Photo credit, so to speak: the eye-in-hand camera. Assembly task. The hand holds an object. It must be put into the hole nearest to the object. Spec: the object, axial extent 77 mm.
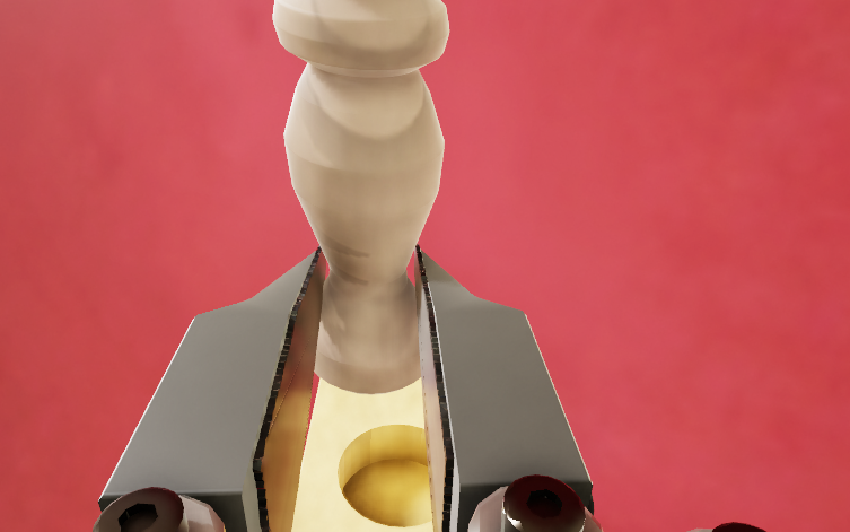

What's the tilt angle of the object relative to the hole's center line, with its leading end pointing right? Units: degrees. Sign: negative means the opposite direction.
0
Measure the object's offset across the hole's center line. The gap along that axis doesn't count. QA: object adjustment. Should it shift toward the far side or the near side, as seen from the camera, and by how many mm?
Near side, 5.6 mm
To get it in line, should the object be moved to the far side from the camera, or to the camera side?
To the camera side, 5.6 mm.
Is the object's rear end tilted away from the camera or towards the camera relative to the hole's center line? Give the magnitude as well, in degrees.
0°
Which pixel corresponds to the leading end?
(370, 356)
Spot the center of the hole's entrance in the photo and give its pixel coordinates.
(400, 471)
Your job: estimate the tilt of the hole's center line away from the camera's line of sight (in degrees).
33°
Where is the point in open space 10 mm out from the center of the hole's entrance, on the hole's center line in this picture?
(402, 442)
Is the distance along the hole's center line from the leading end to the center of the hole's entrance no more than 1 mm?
No
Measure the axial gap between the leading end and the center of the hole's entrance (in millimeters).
28.4 mm
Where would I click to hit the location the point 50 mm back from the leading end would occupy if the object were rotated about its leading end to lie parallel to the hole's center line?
(377, 101)
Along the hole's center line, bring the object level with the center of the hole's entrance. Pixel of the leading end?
(367, 447)
